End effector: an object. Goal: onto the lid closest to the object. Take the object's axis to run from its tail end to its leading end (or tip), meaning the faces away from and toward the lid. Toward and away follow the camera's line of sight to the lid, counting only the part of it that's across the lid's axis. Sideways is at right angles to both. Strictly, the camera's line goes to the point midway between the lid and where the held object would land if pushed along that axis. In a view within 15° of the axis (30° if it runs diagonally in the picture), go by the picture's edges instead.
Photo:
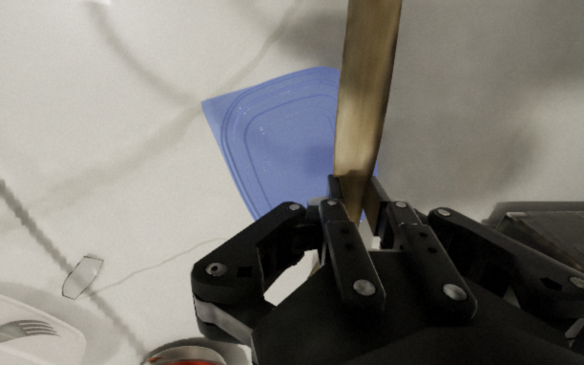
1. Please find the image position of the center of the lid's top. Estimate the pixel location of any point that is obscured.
[308, 172]
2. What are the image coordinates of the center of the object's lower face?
[351, 208]
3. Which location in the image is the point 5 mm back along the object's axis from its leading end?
[352, 212]
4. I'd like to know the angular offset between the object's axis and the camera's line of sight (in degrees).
30°
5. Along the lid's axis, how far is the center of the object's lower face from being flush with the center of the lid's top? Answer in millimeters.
62.5 mm
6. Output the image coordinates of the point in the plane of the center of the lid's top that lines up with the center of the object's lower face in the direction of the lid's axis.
[325, 166]
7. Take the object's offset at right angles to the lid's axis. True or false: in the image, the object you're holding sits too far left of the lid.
False
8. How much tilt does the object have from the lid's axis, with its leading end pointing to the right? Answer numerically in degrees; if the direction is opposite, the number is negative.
8
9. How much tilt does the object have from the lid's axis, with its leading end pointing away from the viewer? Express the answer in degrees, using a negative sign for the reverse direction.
12
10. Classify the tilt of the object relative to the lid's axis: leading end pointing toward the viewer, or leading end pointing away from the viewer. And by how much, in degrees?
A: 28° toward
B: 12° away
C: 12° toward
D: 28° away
B
